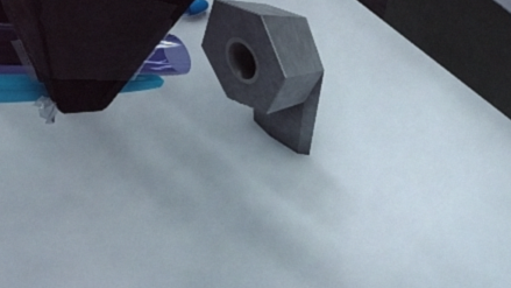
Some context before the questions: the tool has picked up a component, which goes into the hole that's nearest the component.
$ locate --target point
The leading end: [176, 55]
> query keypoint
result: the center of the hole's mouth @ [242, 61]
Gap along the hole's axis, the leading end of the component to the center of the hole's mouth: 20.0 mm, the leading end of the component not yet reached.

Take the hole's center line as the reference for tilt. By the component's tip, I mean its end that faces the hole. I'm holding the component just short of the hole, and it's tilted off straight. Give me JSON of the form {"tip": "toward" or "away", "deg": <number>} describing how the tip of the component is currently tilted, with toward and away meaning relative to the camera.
{"tip": "away", "deg": 2}
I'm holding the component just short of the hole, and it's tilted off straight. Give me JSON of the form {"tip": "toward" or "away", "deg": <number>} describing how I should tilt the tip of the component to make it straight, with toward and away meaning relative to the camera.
{"tip": "toward", "deg": 2}
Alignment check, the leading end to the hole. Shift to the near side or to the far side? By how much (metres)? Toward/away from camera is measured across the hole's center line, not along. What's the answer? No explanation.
0.0070 m to the near side
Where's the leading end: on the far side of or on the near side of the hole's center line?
far side
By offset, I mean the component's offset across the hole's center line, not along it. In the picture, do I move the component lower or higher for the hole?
Move it lower in the picture.
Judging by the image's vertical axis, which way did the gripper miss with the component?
Up
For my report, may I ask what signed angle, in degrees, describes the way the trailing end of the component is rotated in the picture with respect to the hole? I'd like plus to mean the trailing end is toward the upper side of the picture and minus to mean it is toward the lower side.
+4°
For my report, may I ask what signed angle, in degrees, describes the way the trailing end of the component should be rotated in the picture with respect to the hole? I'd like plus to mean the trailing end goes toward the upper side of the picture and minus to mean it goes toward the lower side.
-4°
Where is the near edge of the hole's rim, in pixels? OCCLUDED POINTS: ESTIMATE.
[254, 60]
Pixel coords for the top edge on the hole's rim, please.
[235, 42]
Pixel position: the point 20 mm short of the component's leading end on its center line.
[107, 54]
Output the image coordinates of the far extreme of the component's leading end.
[164, 56]
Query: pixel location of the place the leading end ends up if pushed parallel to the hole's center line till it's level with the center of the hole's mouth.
[225, 51]
